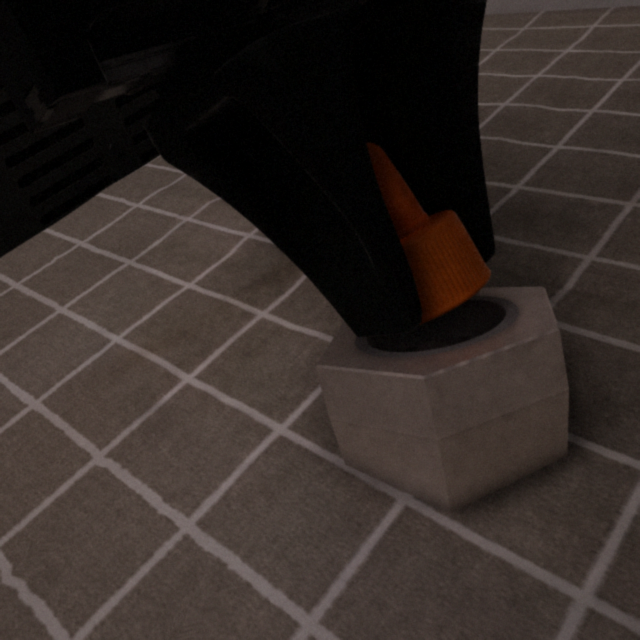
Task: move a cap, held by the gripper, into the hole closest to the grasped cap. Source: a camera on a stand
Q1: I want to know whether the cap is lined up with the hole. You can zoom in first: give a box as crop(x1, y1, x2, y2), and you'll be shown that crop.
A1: crop(270, 150, 590, 470)
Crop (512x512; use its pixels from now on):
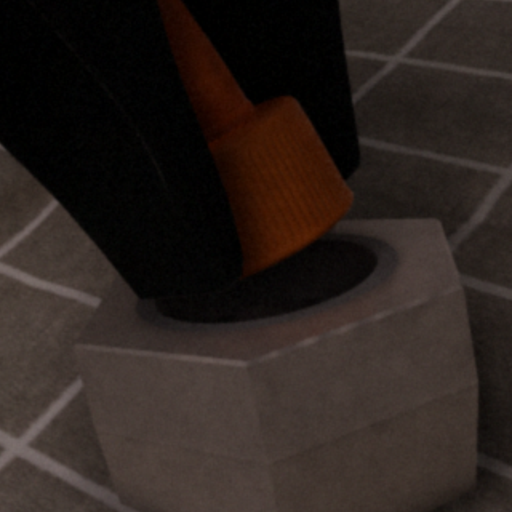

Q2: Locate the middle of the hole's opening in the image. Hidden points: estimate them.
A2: (262, 278)

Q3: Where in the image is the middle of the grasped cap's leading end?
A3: (267, 239)

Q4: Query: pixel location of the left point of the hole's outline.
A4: (154, 300)

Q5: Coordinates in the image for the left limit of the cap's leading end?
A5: (184, 281)

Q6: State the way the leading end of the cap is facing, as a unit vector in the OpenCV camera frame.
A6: [0.50, 0.85, 0.19]

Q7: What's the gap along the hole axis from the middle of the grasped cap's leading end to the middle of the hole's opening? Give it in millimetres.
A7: 6 mm

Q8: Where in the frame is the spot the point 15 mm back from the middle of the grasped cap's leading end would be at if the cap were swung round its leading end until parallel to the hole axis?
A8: (249, 154)

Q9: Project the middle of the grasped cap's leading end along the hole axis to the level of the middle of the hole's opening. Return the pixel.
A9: (274, 270)

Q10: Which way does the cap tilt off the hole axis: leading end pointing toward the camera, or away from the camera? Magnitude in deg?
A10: 1° toward

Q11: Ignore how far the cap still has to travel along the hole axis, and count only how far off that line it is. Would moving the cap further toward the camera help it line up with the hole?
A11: Yes

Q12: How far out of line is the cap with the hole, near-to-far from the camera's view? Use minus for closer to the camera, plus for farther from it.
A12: +3 mm

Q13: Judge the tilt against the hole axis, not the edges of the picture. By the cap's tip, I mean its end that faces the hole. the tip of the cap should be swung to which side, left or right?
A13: left

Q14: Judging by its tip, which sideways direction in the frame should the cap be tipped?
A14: Left
